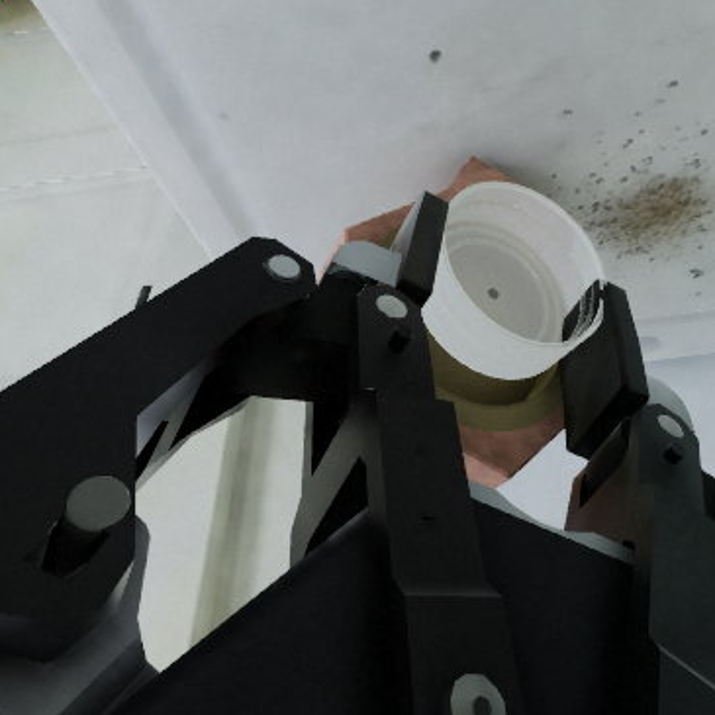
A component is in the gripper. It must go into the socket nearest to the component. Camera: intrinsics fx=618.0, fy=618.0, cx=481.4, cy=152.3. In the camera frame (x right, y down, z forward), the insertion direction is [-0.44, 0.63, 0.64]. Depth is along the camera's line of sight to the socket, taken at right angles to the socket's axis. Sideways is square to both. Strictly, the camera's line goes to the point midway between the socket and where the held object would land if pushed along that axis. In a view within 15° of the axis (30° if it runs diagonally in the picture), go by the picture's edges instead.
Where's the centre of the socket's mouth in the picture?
(479, 308)
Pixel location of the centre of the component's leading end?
(491, 295)
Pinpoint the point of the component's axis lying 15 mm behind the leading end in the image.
(521, 264)
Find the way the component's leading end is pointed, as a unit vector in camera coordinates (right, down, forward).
[-0.45, 0.63, 0.63]
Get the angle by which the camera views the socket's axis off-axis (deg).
39 degrees
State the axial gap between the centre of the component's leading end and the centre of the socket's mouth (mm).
4.0 mm
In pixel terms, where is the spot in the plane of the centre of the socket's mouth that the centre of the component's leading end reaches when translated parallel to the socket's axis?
(484, 302)
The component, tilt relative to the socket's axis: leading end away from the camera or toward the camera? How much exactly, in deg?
0 degrees
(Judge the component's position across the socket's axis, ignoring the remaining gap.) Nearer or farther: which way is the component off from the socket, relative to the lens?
Farther
